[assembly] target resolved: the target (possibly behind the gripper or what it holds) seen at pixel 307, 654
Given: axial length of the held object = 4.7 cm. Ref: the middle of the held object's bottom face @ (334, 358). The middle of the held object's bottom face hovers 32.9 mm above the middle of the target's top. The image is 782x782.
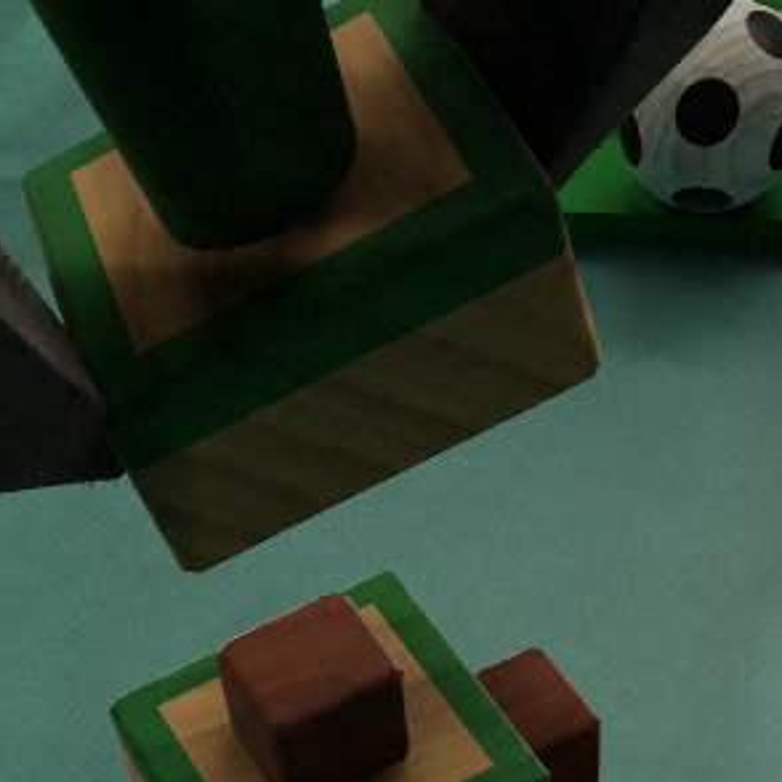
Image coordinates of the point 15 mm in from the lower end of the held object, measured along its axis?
(261, 186)
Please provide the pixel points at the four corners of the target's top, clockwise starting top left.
(212, 639), (337, 579), (405, 670), (275, 733)
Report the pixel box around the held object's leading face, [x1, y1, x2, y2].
[100, 148, 612, 589]
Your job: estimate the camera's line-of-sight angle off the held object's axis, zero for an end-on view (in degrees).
54
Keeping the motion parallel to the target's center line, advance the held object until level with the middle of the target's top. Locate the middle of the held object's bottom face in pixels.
(372, 657)
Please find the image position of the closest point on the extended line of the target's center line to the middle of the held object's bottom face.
(256, 357)
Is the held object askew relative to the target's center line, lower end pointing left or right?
Right
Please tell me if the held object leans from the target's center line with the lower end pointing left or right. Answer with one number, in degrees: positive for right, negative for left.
13
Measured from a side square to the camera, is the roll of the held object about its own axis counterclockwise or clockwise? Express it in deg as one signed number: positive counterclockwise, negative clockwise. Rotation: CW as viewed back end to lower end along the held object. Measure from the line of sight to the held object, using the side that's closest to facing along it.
2
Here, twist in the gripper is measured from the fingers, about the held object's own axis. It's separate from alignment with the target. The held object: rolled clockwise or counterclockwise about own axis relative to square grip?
Clockwise
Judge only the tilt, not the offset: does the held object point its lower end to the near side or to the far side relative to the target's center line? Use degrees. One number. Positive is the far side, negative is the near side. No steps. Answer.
-3
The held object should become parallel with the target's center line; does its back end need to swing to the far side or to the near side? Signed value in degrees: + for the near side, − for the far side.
3
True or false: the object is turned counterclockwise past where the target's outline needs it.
False
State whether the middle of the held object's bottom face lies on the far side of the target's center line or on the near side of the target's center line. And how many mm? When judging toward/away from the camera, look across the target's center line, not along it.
2 mm to the near side
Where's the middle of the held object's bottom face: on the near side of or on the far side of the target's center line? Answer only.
Near side
